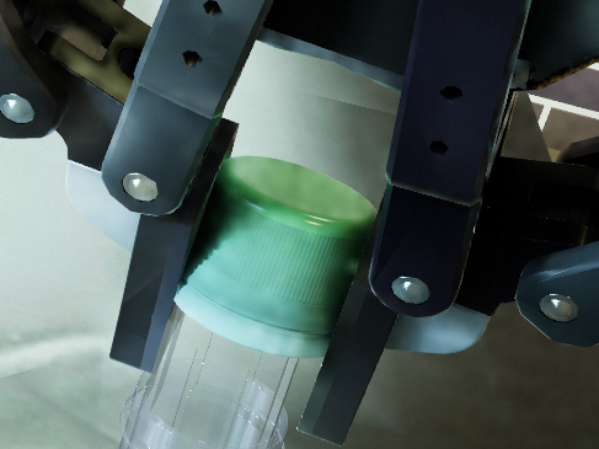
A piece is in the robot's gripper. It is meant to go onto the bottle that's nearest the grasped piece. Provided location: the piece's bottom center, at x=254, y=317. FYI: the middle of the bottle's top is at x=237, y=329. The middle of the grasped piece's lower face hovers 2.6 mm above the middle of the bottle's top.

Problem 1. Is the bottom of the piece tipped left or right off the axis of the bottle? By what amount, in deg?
left, 1°
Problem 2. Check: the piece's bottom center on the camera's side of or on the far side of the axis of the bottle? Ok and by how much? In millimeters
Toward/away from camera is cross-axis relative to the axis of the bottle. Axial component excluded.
far side, 0.7 mm
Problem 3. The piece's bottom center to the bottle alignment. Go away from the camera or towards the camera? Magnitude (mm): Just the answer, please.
towards, 0.7 mm
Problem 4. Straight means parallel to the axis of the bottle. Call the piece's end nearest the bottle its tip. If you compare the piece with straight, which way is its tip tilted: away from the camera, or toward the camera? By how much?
Toward the camera, 10 degrees
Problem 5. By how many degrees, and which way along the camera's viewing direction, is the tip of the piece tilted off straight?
10° toward the camera
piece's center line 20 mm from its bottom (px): x=299, y=191
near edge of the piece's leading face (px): x=245, y=347
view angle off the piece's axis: 70°
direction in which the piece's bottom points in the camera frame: [-0.31, 0.89, 0.33]
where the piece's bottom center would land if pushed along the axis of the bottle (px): x=250, y=331
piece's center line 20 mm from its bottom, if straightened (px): x=294, y=199
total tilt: 10°
